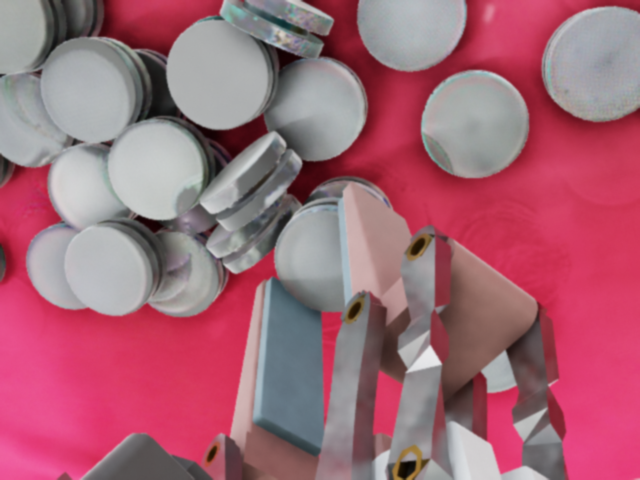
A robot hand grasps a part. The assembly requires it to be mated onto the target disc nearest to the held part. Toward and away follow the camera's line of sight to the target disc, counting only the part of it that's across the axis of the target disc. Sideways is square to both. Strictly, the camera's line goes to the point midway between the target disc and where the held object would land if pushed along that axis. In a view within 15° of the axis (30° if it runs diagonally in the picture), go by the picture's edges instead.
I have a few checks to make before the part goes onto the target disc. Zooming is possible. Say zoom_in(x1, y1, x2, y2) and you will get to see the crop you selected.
zoom_in(250, 140, 450, 340)
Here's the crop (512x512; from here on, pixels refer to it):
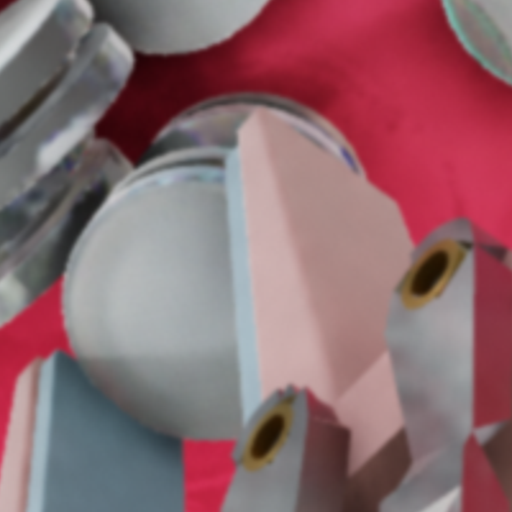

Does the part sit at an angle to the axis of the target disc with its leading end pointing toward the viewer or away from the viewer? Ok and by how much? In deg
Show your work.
Leading end at (218, 275)
10 mm back along its center line: (204, 305)
If it were straight, that would be at (205, 300)
The difference has a component of 4.4 px away from the viewer
At about 7.99 px/mm, that's 4.4 / 7.99 = 0.6 mm
Its tail end leans asin(0.6 / 10) = 3° that way, so its leading end points toward the viewer
Answer: Toward, 3°

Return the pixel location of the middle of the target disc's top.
(238, 234)

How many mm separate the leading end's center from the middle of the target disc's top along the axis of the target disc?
18.4 mm

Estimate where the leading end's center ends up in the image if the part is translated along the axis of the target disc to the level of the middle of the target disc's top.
(239, 232)

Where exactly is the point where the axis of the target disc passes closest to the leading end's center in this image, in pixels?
(217, 276)
